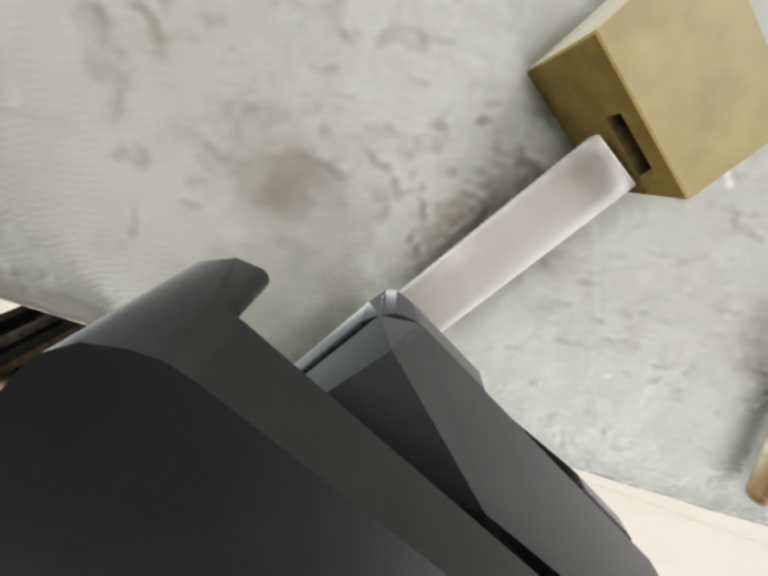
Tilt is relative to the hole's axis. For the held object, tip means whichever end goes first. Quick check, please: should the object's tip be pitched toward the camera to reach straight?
No

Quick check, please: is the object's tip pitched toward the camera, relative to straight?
Yes

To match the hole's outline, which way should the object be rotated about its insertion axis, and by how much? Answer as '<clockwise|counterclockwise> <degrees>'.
clockwise 8

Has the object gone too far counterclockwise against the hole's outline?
Yes

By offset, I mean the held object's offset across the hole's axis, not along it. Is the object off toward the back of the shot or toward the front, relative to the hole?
Toward the back

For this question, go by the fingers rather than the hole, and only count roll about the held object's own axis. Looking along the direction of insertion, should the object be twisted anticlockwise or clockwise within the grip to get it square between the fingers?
clockwise

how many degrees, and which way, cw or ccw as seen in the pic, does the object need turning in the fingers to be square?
8° cw

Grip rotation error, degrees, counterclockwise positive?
+8°
